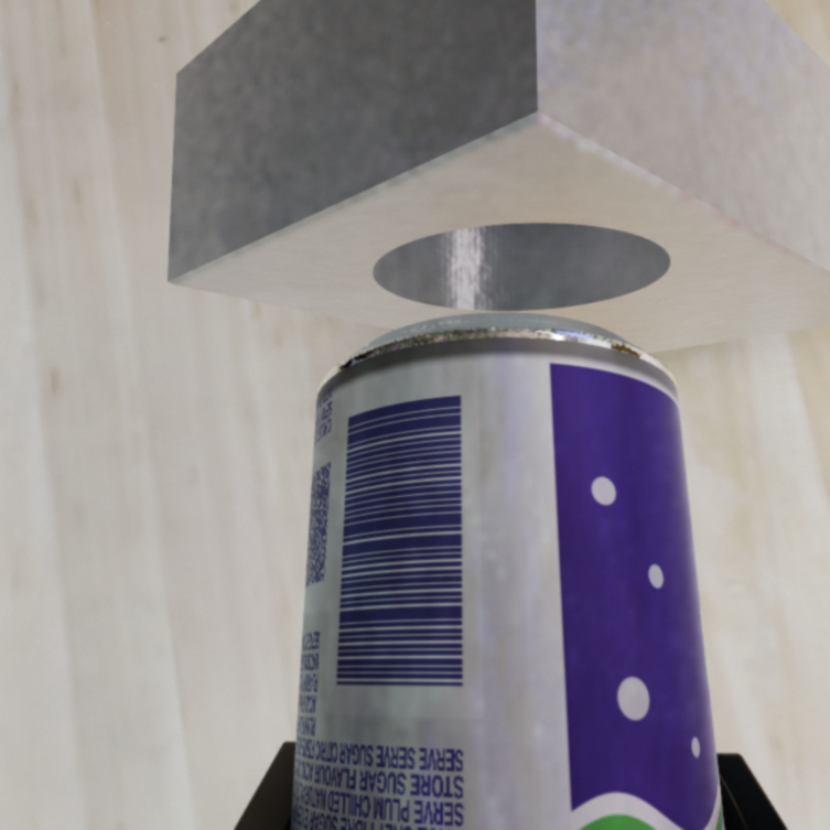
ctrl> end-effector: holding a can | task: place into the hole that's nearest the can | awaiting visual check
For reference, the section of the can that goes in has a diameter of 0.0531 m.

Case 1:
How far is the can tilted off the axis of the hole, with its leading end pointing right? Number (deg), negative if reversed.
-1
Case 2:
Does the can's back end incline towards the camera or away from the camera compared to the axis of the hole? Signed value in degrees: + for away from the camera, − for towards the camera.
-12
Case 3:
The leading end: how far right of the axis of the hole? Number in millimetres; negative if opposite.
-4
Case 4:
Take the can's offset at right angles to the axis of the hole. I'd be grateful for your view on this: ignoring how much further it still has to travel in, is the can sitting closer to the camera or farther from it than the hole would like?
closer
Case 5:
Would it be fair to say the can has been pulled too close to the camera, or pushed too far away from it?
pulled
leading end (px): [493, 374]
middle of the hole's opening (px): [518, 275]
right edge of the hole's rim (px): [667, 270]
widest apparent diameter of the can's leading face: 305 px
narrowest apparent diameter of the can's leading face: 116 px
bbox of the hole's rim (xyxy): [373, 223, 670, 311]
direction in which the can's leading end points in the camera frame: [0.01, -0.94, 0.34]
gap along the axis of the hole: 23 mm
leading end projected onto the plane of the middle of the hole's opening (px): [491, 232]
